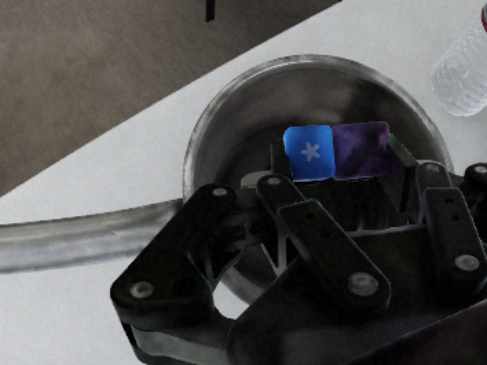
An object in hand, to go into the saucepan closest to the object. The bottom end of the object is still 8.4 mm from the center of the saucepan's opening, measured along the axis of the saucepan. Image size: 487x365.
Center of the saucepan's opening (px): (335, 178)
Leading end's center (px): (328, 158)
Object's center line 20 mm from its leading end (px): (335, 152)
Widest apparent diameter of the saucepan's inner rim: 268 px
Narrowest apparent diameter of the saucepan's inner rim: 251 px
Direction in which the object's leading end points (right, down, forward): [0.00, 0.30, 0.95]
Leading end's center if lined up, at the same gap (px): (340, 174)
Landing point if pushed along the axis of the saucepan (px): (323, 163)
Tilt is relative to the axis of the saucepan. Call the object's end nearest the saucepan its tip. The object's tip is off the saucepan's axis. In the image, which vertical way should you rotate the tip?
Down
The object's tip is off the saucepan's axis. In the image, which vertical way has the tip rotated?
Up
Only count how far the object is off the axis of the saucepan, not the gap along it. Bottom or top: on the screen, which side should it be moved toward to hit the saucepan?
bottom
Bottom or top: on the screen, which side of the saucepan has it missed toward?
top
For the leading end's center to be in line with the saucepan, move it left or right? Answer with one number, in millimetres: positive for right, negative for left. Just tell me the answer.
6.2
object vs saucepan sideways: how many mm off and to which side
6.2 mm, left
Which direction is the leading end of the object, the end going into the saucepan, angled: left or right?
right
